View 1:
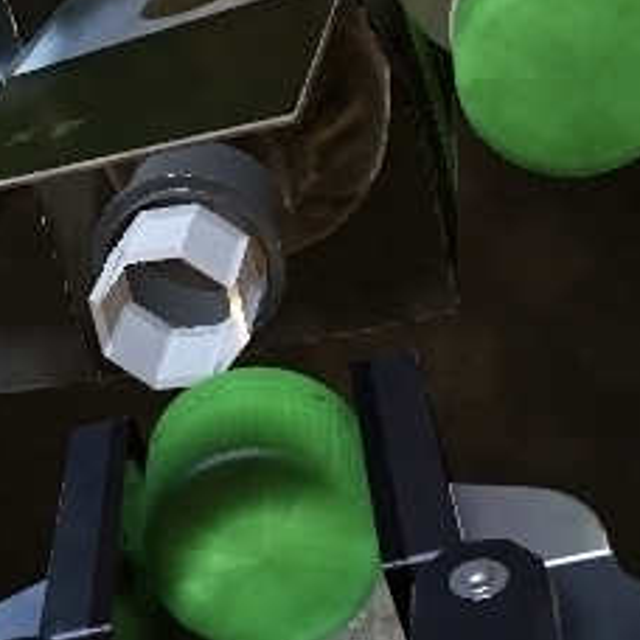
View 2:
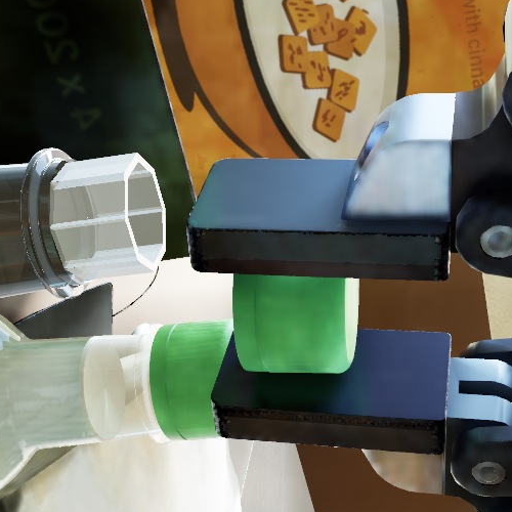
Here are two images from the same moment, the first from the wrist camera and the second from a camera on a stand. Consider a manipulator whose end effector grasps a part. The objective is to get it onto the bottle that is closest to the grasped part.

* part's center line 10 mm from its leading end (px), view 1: (261, 518)
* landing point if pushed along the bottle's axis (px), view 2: (148, 303)
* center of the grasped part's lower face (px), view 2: (248, 292)
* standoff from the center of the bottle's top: 1.75 cm

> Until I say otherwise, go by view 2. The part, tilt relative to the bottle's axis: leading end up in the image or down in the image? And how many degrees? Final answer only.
7° up

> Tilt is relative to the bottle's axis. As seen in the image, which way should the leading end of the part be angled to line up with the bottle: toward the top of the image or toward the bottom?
bottom
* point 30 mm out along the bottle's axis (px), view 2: (316, 189)
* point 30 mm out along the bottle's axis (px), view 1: (117, 454)
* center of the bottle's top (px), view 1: (168, 319)

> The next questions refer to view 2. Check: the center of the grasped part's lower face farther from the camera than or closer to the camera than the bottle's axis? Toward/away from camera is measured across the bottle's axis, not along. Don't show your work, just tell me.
closer

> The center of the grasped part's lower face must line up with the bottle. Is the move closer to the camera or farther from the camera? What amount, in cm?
0.43 cm farther

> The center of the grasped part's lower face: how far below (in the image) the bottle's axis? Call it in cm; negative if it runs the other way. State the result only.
1.54

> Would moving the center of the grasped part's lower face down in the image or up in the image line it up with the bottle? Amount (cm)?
1.54 cm up
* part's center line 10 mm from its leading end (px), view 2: (309, 293)
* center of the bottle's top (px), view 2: (146, 212)
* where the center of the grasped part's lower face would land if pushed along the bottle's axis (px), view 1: (277, 386)
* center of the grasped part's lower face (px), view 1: (259, 466)

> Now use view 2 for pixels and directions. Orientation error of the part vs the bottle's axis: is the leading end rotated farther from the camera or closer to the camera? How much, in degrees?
3° closer
